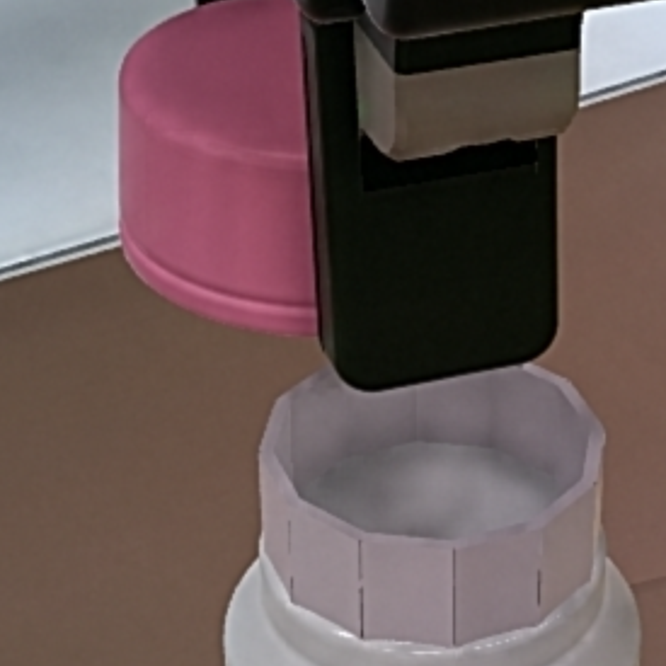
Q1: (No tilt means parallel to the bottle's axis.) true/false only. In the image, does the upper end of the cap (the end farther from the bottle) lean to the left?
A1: false
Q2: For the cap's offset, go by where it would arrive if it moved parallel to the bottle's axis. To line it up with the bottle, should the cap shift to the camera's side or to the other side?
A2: the camera's side
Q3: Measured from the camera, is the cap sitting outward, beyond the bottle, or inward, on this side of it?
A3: Outward
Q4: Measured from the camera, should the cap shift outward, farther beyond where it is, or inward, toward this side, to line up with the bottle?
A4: Inward
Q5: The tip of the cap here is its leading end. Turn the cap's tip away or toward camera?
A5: away
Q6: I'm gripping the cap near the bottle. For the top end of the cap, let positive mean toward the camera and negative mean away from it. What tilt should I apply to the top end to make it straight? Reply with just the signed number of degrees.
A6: 4
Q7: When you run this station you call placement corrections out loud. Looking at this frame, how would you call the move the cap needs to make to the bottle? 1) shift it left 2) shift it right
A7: 2
